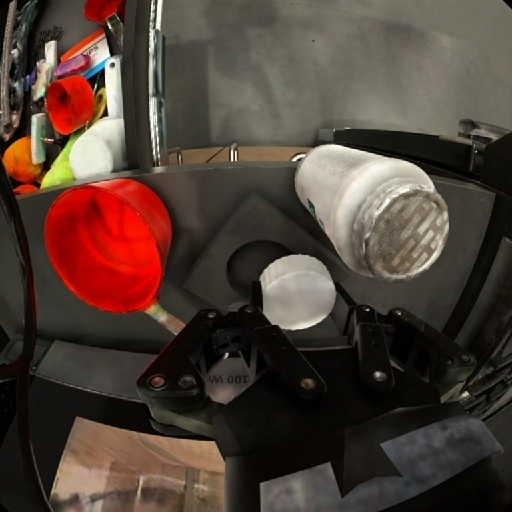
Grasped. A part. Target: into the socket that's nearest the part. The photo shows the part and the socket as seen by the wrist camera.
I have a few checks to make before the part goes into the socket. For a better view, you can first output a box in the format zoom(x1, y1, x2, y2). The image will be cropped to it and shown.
zoom(230, 200, 430, 400)
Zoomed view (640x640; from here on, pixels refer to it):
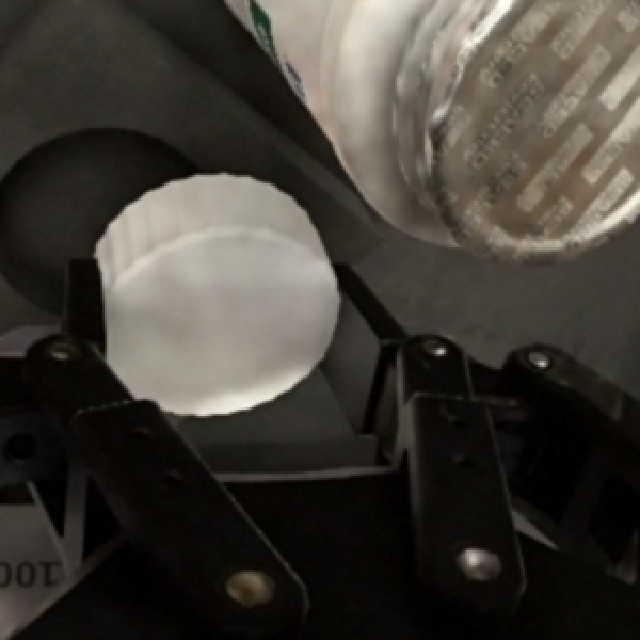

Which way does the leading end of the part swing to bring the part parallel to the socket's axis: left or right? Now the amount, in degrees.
left, 1 degree
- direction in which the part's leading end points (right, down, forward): [-0.02, -0.50, 0.86]
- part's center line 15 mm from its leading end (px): (217, 319)
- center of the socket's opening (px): (102, 232)
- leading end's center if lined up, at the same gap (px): (105, 264)

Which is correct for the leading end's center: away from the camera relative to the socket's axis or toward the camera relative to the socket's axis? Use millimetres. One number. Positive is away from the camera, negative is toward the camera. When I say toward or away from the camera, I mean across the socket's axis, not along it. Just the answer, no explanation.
8.2
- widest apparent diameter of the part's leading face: 234 px
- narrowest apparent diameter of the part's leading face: 183 px
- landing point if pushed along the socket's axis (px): (197, 242)
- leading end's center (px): (206, 275)
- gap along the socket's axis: 12.8 mm
